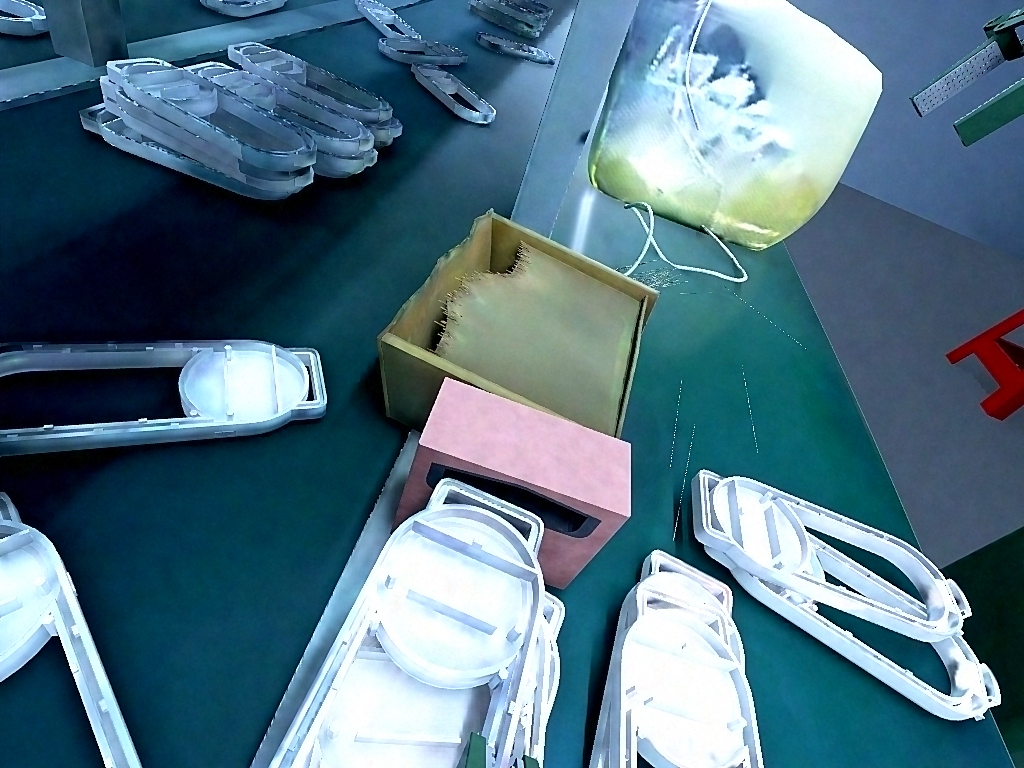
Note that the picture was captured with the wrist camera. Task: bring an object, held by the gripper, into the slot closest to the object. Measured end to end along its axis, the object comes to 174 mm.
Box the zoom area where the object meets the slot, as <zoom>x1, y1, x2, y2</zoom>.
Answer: <zoom>150, 228, 690, 768</zoom>
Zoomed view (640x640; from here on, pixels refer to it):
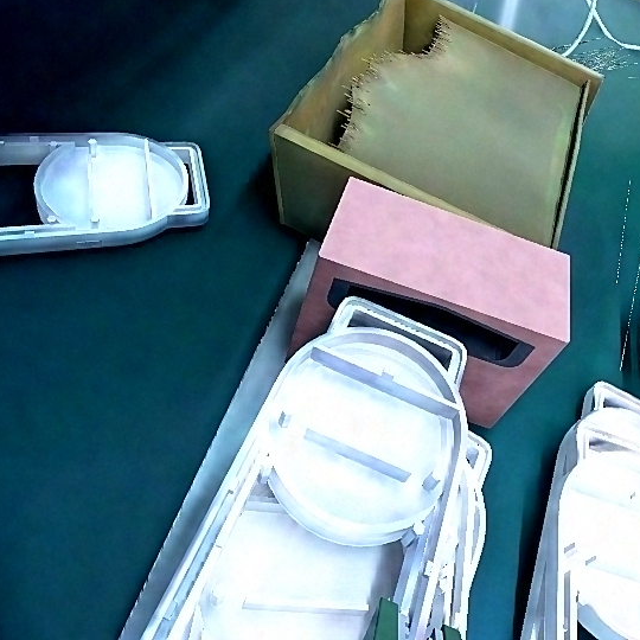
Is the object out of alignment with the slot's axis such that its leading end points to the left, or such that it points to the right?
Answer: Right
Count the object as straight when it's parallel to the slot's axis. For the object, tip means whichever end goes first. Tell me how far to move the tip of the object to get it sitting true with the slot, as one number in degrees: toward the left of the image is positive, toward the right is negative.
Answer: 5.7°
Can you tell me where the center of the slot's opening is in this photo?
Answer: (430,322)
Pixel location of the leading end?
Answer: (404,326)
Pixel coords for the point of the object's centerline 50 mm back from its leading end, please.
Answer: (356,455)
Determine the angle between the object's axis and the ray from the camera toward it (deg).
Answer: 54.5 degrees
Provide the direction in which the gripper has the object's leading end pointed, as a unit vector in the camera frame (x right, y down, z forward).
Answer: [0.26, -0.61, 0.75]
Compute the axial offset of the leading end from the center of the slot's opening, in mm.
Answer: 3.2 mm
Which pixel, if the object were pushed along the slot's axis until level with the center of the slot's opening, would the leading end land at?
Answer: (406,318)
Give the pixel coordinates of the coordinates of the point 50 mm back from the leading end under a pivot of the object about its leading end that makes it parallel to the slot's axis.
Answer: (371,461)
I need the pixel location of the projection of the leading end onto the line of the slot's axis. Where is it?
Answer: (429,330)
